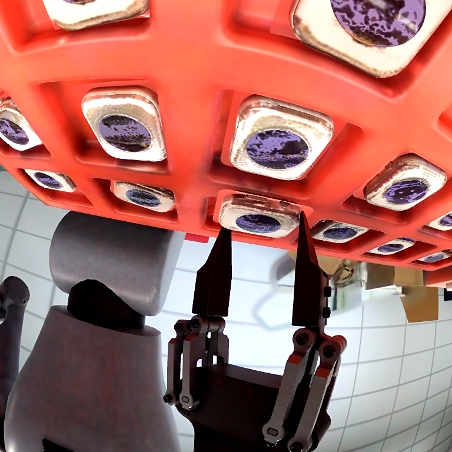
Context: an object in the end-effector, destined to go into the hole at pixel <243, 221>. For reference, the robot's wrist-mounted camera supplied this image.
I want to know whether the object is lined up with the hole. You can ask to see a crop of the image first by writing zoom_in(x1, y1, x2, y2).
zoom_in(180, 20, 440, 280)
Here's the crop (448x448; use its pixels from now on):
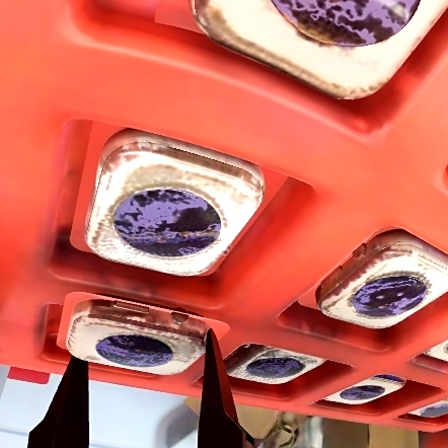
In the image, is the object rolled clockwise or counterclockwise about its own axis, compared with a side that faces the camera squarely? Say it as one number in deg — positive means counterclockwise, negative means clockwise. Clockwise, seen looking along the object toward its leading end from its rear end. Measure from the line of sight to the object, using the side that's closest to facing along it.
-12.5
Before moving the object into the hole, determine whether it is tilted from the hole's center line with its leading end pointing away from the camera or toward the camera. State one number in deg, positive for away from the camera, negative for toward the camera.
1.6
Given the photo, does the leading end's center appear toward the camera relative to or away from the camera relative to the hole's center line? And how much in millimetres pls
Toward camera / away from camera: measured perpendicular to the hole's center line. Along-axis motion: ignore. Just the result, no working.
Toward, 25.3 mm
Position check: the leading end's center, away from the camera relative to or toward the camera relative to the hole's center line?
Toward
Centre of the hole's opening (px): [109, 347]
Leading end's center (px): [137, 326]
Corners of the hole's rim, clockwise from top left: [39, 302], [204, 332], [156, 378], [36, 358]
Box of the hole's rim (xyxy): [36, 302, 204, 378]
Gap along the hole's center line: 1.3 mm
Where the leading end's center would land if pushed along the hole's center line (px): [137, 322]
